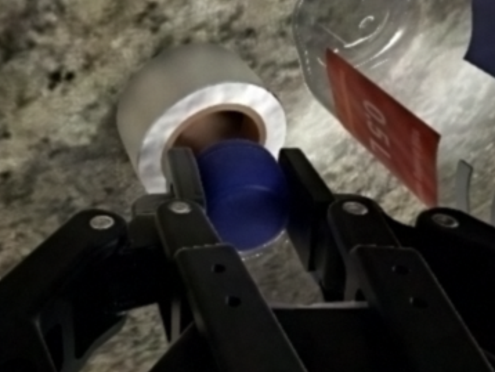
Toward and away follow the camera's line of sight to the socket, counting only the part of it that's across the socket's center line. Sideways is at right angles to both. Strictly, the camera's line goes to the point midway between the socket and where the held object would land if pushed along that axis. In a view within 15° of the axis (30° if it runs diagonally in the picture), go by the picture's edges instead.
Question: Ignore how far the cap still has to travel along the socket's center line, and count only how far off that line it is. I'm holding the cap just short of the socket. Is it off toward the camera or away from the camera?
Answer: It's off toward the camera.
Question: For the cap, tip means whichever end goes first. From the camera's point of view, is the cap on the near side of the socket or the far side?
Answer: The near side.
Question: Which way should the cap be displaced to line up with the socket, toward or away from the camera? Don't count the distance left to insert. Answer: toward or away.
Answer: away
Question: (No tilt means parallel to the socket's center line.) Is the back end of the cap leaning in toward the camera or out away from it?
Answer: toward
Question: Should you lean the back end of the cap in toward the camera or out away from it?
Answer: away
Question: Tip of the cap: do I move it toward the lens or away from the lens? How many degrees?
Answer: Toward the lens, 11°
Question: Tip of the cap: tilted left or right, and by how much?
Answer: Right by 11°
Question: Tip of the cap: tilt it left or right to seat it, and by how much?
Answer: Left by 11°
